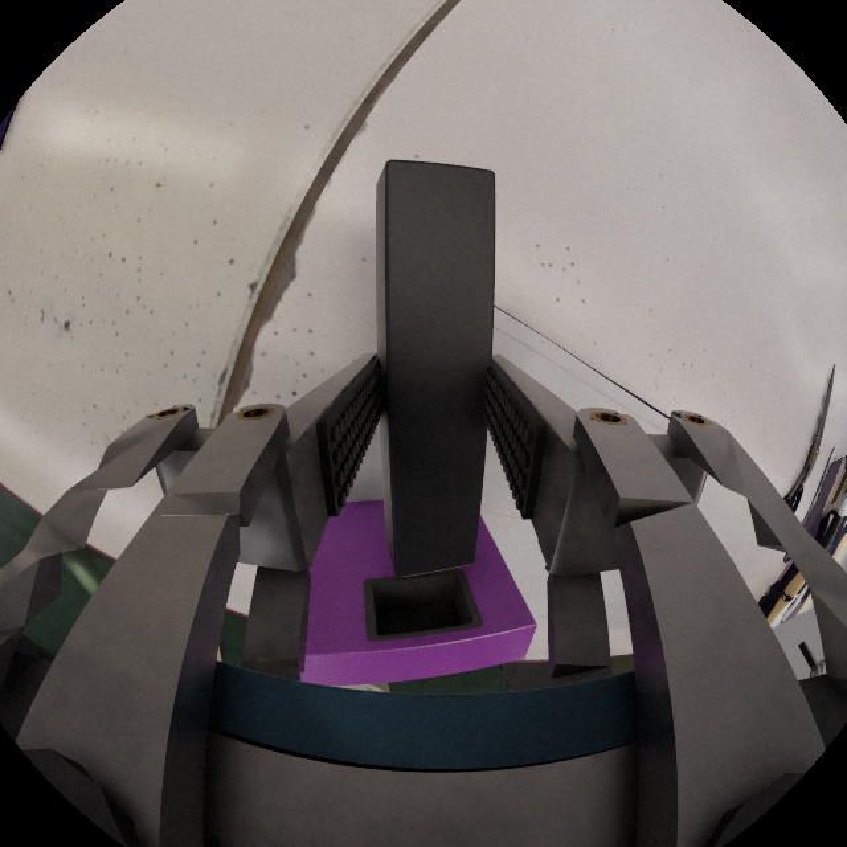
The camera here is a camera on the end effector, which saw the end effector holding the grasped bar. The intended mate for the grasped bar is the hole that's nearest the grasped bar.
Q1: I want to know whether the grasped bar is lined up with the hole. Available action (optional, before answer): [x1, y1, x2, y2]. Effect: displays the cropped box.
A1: [240, 310, 710, 780]
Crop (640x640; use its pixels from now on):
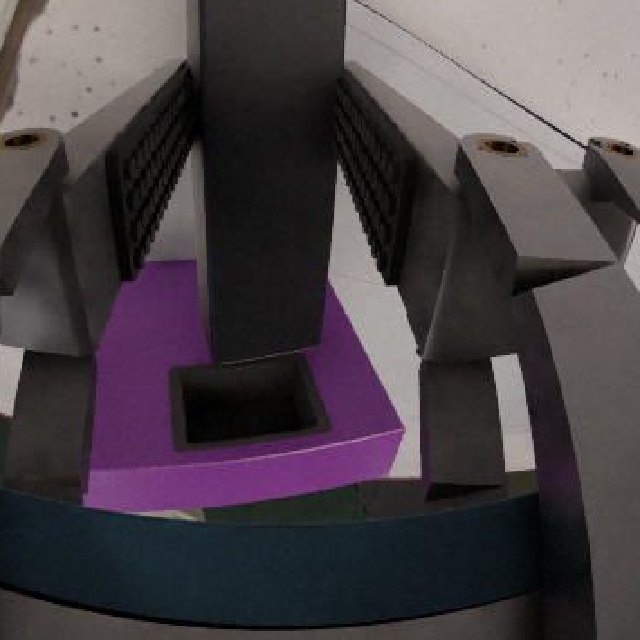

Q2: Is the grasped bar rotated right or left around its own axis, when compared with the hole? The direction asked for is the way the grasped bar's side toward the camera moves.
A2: Right

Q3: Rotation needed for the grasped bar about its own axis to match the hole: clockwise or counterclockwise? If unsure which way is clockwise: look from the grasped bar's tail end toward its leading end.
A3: Clockwise

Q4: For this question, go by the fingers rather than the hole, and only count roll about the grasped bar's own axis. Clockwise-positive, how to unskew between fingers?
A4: +16°

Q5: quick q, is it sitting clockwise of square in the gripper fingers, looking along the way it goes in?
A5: no

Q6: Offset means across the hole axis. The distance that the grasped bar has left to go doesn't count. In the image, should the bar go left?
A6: Yes

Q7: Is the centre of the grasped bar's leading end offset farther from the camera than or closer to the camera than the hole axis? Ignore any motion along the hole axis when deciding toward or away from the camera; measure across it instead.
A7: Farther

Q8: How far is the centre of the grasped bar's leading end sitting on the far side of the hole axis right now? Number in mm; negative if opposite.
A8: 18.9

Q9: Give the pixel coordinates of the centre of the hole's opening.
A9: (245, 399)

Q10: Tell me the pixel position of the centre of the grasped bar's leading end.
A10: (258, 332)

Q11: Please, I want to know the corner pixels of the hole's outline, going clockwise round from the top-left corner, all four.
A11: (179, 372), (295, 359), (319, 426), (185, 444)

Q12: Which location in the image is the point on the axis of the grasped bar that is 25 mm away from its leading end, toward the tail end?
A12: (259, 271)

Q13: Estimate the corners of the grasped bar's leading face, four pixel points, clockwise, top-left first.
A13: (199, 316), (296, 301), (321, 347), (213, 367)

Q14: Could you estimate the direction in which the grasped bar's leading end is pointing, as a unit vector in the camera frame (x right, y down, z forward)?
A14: [0.00, 0.93, 0.36]

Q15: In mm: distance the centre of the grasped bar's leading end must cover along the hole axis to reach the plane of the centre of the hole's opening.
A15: 12.6 mm

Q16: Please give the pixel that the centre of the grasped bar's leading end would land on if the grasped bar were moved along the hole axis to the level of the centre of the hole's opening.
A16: (258, 358)
